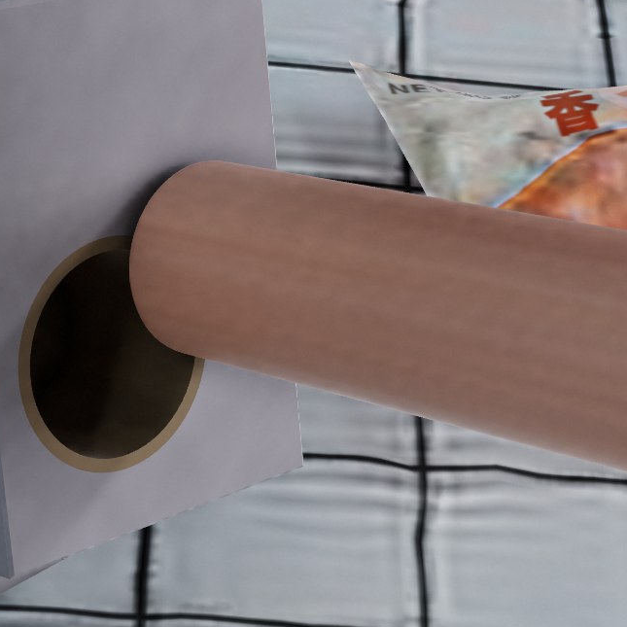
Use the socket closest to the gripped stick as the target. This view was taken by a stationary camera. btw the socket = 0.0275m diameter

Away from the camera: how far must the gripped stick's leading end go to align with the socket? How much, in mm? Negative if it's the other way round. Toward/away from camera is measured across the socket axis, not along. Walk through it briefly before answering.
Leading end at (199, 256), socket at (115, 354)
Gap along the axis ≈ 1.5 mm
Pushed straight in, it lands at (192, 254)
Its miss has a component of 56.8 px away from the camera
Scale that way ≈ 5.77 px/mm
Offset = 56.8 / 5.77 = 9.8 mm
Answer: -9.8
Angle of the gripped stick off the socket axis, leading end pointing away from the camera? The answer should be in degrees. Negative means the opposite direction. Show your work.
If it were straight, the gripped stick would be seen about 41° from end-on
It's seen about 43° from end-on
Its rear end leans 43 - 41 = 2° away from the camera, so its leading end points toward the camera
Answer: -2
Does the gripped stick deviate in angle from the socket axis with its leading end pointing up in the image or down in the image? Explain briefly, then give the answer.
Leading end at (199, 256)
50 mm back along its center line: (480, 317)
If it were straight, that would be at (477, 299)
The difference has a component of 17.2 px down in the image
At about 8.51 px/mm, that's 17.2 / 8.51 = 2.0 mm
Its rear end leans asin(2.0 / 50) = 2° that way, so its leading end points up in the image
Answer: up
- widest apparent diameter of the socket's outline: 212 px
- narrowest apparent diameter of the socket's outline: 162 px
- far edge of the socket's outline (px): (193, 366)
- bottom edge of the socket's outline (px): (95, 458)
